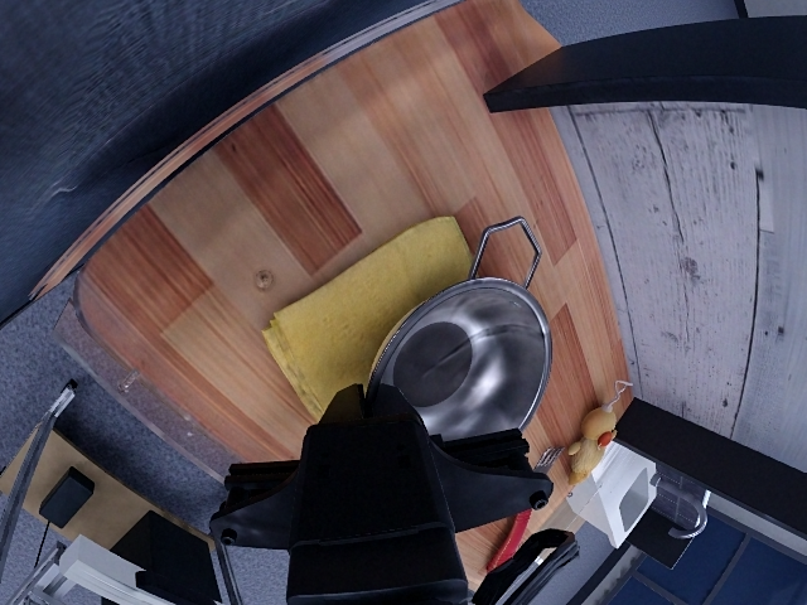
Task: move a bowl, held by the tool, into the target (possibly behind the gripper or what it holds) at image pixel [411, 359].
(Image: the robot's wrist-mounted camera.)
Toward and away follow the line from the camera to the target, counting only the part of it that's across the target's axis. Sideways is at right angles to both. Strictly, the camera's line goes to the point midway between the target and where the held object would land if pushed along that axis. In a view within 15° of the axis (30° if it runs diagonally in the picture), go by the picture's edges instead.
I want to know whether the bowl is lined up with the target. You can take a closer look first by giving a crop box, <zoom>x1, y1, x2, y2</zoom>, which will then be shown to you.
<zoom>160, 120, 610, 570</zoom>
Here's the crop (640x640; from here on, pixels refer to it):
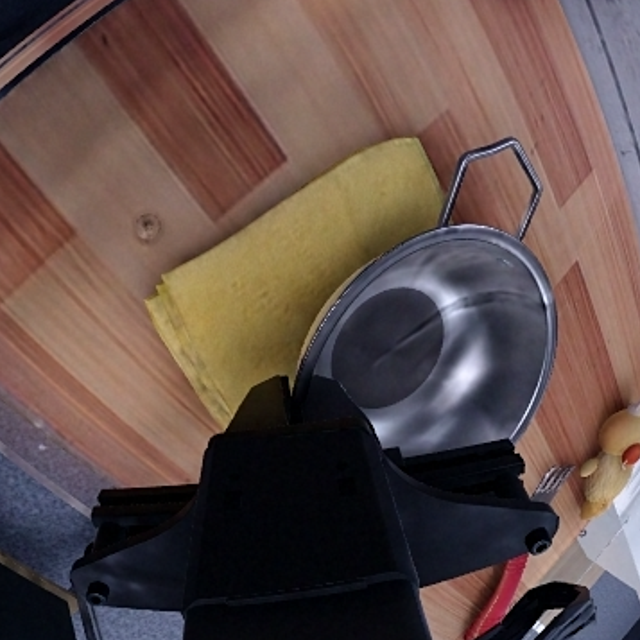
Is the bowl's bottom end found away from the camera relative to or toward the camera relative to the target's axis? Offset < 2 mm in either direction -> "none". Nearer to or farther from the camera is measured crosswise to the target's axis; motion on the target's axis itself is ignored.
Away
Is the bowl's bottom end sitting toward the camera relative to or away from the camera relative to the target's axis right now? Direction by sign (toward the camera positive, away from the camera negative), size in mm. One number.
-9
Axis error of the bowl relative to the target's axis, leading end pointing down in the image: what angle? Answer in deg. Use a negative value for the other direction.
-3
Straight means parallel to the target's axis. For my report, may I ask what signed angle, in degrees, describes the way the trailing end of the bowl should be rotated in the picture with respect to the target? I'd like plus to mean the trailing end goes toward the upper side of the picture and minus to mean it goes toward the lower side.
+3°
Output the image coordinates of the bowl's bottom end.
[389, 349]
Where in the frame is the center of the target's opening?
[357, 340]
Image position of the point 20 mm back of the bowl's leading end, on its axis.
[422, 375]
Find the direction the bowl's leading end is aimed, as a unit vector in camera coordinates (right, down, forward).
[-0.46, -0.27, 0.84]
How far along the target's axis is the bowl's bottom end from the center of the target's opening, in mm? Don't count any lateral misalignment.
5 mm
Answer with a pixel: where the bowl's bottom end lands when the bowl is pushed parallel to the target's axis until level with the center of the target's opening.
[380, 344]
